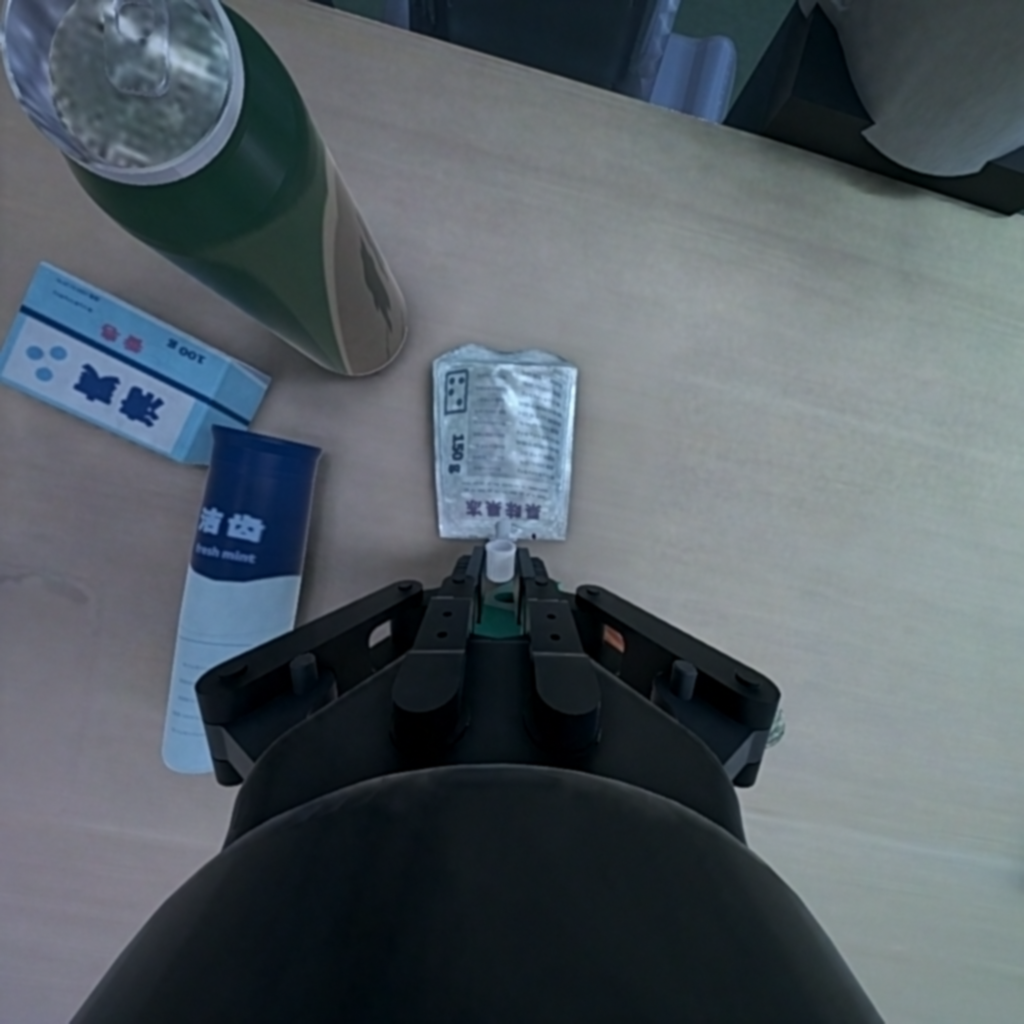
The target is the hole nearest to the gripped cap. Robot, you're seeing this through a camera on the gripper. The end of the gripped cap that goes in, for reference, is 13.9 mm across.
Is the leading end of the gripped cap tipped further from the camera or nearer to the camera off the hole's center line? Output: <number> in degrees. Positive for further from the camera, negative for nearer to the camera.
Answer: +15
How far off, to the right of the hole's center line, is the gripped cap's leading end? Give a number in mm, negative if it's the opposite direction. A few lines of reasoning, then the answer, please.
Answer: Leading end at [499, 576], hole at [509, 597]
Gap along the axis ≈ 11.0 mm
Pushed straight in, it lands at [499, 597]
Its miss has a component of 10.6 px to the left
Scale that way ≈ 1.94 px/mm
Offset = 10.6 / 1.94 = 5.5 mm
So: -5.5
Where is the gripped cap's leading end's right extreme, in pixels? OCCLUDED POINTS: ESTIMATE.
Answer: [513, 576]
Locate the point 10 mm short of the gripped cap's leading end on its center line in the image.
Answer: [500, 558]
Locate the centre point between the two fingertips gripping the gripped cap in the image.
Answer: [500, 570]
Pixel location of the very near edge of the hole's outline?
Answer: [509, 603]
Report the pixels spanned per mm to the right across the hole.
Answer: 1.9
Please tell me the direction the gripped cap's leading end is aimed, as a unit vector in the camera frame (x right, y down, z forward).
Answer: [-0.04, 0.95, 0.32]
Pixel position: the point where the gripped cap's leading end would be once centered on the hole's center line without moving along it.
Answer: [510, 576]
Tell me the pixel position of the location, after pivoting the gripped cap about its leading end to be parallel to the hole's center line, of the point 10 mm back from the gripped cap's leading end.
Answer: [500, 557]
